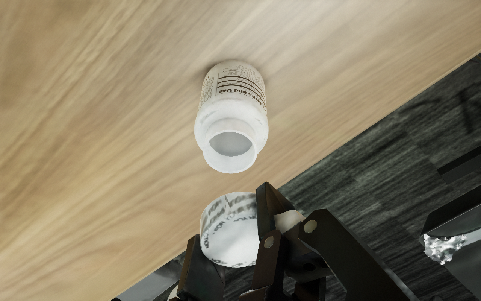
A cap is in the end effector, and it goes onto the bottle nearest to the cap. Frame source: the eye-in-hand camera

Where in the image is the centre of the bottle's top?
(230, 152)
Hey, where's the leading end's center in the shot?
(238, 217)
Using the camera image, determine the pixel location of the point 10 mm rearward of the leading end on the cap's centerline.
(240, 232)
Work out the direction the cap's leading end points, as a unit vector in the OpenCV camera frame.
[-0.10, -0.59, 0.80]
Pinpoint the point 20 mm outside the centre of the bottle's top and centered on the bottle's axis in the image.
(228, 175)
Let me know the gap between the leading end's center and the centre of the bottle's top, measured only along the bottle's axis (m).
0.036
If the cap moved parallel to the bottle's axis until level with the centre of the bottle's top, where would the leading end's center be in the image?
(239, 173)
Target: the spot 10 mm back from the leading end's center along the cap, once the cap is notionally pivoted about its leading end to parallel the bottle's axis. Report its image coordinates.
(238, 232)
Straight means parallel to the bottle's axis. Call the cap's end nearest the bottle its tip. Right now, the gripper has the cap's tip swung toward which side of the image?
Left
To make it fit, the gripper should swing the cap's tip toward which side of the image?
Right
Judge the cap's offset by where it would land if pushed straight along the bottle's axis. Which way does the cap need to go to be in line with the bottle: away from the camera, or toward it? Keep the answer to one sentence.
It needs to go toward the camera.
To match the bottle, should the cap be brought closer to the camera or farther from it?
Closer
